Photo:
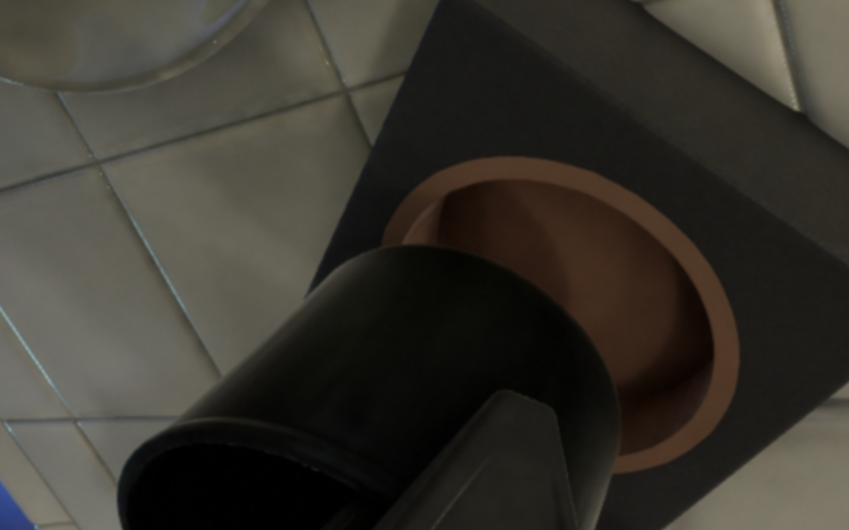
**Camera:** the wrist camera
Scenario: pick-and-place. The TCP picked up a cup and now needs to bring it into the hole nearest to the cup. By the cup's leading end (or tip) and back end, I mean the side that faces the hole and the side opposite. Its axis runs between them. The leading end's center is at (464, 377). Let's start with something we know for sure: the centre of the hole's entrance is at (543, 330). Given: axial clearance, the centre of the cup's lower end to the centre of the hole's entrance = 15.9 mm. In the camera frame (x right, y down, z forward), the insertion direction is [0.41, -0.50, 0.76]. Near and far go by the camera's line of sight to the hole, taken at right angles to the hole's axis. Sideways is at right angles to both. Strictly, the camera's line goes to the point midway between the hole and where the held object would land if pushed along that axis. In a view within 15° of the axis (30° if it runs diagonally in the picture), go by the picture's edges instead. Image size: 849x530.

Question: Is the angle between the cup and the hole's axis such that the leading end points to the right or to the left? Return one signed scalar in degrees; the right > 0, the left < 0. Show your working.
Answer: Leading end at (464, 377)
30 mm back along its center line: (399, 477)
If it were straight, that would be at (396, 475)
The difference has a component of 3.5 px to the right
At about 5.35 px/mm, that's 3.5 / 5.35 = 0.7 mm
Its back end leans asin(0.7 / 30) = 1° that way, so its leading end points to the left
Final answer: -1

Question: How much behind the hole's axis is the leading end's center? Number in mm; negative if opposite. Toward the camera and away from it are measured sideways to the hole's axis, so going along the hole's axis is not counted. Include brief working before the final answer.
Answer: Leading end at (464, 377), hole at (543, 330)
Gap along the axis ≈ 15.9 mm
Pushed straight in, it lands at (494, 334)
Its miss has a component of 30.7 px away from the viewer
Scale that way ≈ 3.25 px/mm
Offset = 30.7 / 3.25 = 9.4 mm
Final answer: +9.4
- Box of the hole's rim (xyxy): [396, 180, 713, 458]
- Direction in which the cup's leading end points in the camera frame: [0.39, -0.51, 0.76]
